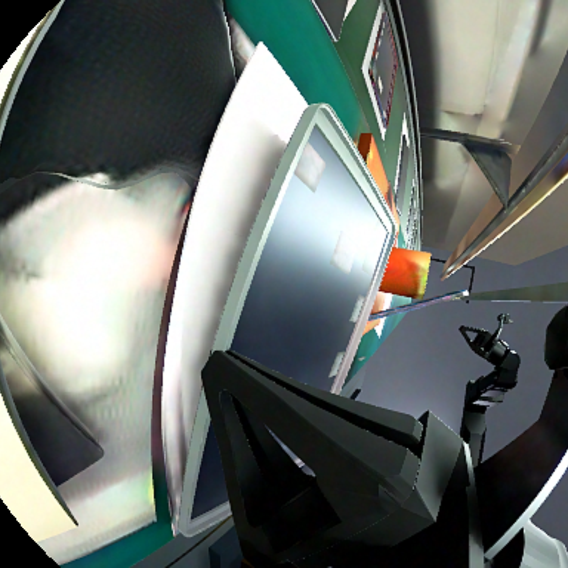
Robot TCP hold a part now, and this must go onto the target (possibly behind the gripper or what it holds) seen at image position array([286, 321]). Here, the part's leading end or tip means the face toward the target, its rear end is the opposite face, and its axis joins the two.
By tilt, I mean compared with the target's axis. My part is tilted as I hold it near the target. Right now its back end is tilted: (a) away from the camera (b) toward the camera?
b

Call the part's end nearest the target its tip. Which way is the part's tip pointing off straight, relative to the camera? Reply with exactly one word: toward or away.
away

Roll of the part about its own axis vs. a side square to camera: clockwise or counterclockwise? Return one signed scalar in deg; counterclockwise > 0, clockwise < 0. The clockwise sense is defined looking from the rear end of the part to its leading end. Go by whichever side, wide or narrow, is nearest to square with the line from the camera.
17

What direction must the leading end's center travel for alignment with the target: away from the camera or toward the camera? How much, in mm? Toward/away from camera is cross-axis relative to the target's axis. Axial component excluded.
Hard to tell from this view: somewhere between 0.0 mm and 11.0 mm away. I'd look again from closer, or from another side.

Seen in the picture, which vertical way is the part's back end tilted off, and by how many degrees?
Down, 7°

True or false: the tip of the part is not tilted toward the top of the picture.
False

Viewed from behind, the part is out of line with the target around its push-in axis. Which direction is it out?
Clockwise
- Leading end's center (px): (303, 358)
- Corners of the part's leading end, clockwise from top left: (308, 97), (390, 226), (304, 455), (175, 531)
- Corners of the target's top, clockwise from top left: (257, 37), (359, 186), (305, 429), (175, 539)
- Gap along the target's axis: 22.4 mm
